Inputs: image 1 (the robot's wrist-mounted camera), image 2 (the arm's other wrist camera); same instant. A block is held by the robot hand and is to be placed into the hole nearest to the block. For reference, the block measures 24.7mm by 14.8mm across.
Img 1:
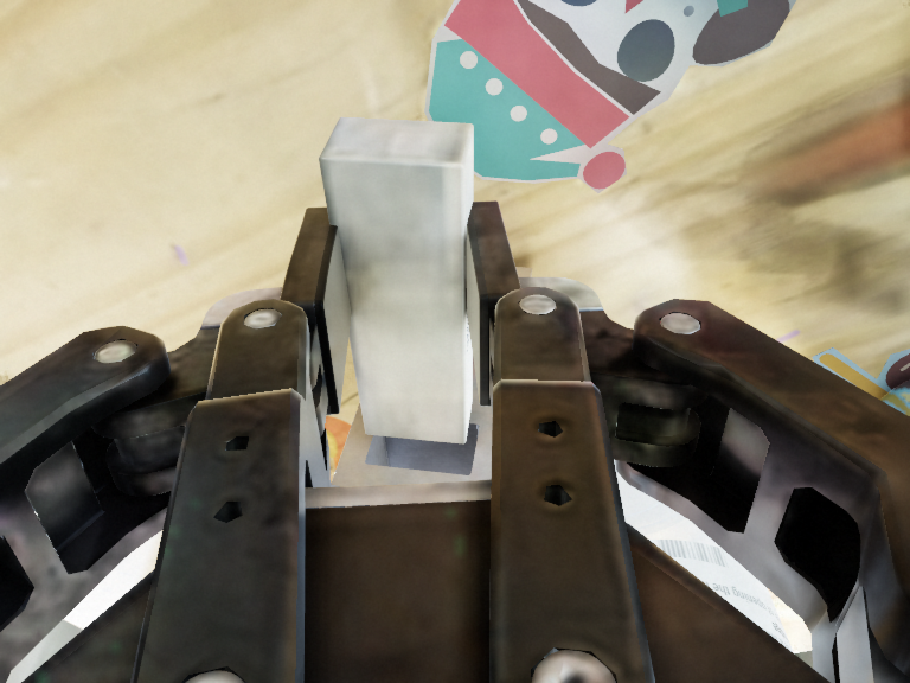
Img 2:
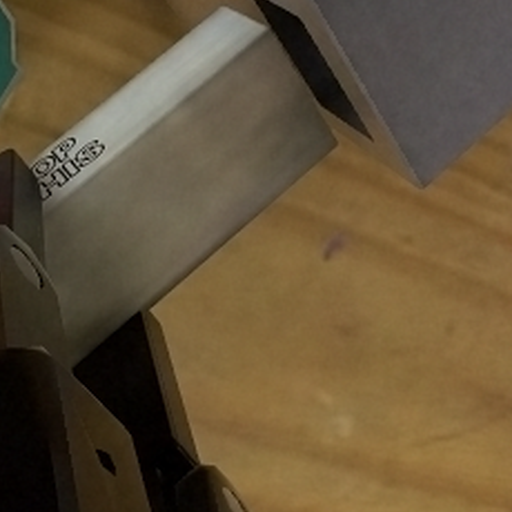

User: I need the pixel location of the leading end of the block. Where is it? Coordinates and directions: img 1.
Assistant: (420, 416)
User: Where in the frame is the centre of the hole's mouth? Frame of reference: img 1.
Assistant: (423, 443)
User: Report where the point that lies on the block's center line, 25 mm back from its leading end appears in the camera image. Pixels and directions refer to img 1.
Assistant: (414, 345)
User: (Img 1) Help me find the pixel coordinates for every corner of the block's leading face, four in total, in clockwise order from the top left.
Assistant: (377, 389), (472, 398), (465, 445), (364, 435)
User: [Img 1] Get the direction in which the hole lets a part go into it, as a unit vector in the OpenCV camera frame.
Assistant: [0.03, 0.73, 0.68]
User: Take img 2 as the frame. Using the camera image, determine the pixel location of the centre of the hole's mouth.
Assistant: (311, 65)
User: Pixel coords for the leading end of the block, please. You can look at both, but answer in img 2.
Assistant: (282, 74)
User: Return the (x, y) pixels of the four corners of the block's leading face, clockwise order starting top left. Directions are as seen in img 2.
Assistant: (223, 3), (269, 26), (341, 145), (292, 114)
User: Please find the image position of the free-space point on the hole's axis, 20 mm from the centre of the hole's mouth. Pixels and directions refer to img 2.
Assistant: (209, 151)
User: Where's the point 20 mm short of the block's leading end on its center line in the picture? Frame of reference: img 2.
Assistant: (183, 156)
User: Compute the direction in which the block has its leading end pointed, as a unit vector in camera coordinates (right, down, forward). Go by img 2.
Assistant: [0.76, -0.63, 0.18]
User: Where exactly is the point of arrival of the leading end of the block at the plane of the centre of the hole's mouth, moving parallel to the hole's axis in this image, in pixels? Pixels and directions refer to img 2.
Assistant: (296, 61)
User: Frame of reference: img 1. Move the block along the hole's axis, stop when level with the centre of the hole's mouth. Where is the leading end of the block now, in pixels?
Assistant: (420, 424)
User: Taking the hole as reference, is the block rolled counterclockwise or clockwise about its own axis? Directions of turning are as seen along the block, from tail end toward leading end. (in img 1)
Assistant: Counterclockwise
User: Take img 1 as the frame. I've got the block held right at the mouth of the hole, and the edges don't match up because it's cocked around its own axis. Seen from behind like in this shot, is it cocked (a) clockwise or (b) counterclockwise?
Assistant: b
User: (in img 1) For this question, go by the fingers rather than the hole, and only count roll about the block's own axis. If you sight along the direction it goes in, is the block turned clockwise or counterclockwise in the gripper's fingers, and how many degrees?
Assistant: Clockwise, 11 degrees
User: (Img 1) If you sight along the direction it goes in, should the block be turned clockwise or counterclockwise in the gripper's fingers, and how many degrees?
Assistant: Counterclockwise, 11 degrees
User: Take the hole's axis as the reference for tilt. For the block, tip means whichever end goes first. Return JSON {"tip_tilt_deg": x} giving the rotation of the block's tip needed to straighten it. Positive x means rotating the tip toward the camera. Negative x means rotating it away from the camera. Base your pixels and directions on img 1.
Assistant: {"tip_tilt_deg": 2}
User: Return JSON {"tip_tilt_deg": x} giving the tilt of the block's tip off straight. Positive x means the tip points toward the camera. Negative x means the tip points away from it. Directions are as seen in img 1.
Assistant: {"tip_tilt_deg": -2}
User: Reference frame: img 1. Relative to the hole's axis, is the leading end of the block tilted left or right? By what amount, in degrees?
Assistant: 1° left
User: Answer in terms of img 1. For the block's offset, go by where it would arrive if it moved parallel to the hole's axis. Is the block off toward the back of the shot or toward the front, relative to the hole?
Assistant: Toward the back
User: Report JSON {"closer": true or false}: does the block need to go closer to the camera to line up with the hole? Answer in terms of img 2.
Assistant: {"closer": true}
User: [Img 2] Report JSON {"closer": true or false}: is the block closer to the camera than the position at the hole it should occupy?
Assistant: {"closer": false}
